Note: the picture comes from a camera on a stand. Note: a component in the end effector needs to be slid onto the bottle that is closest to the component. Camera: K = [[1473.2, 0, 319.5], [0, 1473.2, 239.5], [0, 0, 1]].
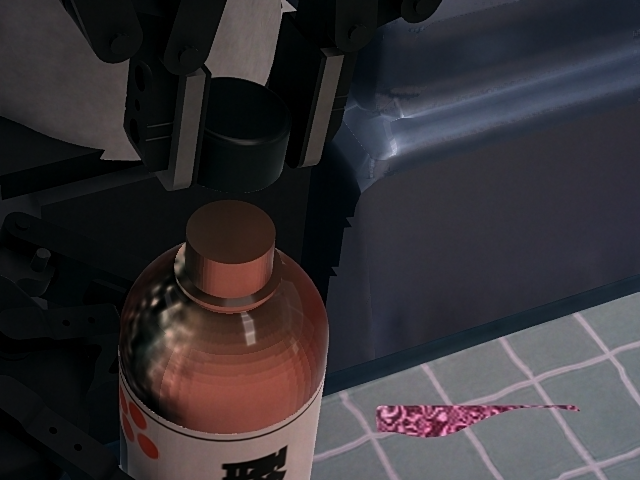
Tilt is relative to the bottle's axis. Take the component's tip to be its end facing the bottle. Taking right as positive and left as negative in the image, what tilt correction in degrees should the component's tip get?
6°
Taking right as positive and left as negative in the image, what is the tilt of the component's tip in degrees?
-6°
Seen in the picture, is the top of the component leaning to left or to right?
right
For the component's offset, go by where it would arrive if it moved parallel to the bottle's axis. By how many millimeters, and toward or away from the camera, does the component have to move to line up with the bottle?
3.3 mm toward the camera.
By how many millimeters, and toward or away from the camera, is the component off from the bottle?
3.3 mm away from the camera.
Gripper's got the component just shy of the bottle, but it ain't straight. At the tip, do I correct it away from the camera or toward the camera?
Away
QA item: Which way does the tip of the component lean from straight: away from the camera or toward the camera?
The tip leans 5° toward the camera.
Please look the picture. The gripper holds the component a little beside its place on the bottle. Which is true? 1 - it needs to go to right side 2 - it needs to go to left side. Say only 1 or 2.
1
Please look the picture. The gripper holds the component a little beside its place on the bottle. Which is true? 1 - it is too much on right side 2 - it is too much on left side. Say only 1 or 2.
2
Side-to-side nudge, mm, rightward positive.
2.4 mm
